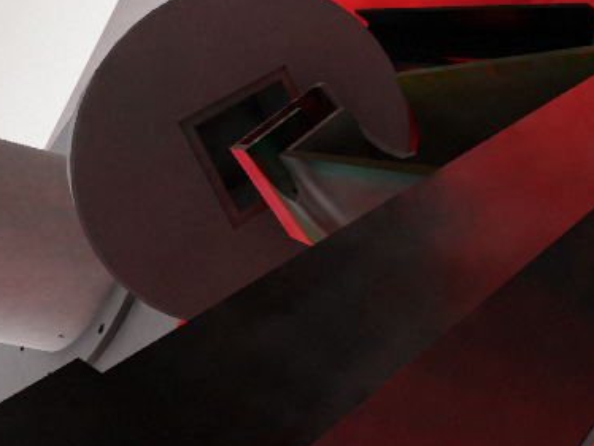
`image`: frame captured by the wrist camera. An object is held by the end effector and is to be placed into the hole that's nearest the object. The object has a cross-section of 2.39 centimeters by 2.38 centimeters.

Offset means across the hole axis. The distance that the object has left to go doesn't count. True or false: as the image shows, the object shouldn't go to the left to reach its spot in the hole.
False

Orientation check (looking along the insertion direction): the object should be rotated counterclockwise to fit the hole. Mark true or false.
False

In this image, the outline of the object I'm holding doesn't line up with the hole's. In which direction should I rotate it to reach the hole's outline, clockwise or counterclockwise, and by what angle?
Clockwise, 7°.

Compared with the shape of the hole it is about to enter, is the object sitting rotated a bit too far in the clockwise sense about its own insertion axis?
No

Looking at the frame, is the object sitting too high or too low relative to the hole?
Too low

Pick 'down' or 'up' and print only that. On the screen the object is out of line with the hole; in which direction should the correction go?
up
